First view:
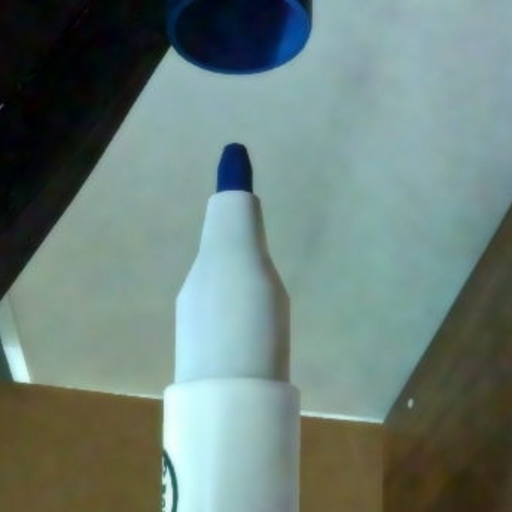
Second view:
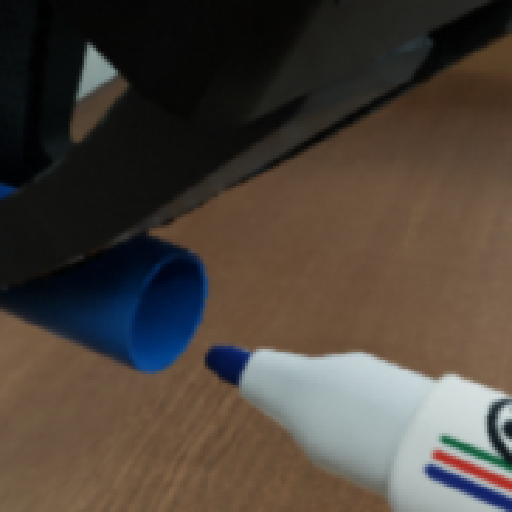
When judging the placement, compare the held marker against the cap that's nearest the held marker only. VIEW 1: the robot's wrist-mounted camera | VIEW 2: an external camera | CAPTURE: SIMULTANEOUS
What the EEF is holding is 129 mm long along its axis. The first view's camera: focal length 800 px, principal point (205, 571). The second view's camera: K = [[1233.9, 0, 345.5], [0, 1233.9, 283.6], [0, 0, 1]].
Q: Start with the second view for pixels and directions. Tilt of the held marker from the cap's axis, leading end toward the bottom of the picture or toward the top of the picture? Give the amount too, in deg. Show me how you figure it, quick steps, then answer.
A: Leading end at (207, 353)
30 mm back along its center line: (446, 453)
If it were straight, that would be at (447, 451)
The difference has a component of 2.4 px toward the bottom of the picture
At about 9.96 px/mm, that's 2.4 / 9.96 = 0.2 mm
Its tail end leans asin(0.2 / 30) = 0° that way
Answer: 0°

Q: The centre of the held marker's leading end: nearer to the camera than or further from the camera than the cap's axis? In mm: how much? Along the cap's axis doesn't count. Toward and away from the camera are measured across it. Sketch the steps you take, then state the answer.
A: The second view: leading end at (207, 353), cap at (168, 312)
The first view: leading end at (235, 142), cap at (238, 32)
Let g be the gap along the axis, d the offset away from the second view's camera, and s the offset downward in the second view
s ≈ 2.8 mm
In the second view it looks 5.7 mm out along the axis: 0.85 g + 0.53 d - 0.01 s = 5.7
In the first view it looks 10.2 mm out along the axis: 0.85 g - 0.42 d + 0.33 s = 10.2
Solving: g = 9.1 mm, d = -3.7 mm
Answer: nearer, 3.7 mm

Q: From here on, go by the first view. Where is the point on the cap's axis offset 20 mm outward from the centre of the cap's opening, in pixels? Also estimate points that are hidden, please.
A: (234, 225)

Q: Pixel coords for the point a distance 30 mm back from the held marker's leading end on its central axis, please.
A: (231, 412)

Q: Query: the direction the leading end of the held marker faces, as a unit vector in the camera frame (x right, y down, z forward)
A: [0.01, -1.00, -0.04]

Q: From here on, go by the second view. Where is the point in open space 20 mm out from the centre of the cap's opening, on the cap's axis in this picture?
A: (312, 369)

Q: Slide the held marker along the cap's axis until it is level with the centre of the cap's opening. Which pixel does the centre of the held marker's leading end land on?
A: (143, 327)

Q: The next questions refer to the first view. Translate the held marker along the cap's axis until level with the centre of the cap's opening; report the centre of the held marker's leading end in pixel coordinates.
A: (236, 59)
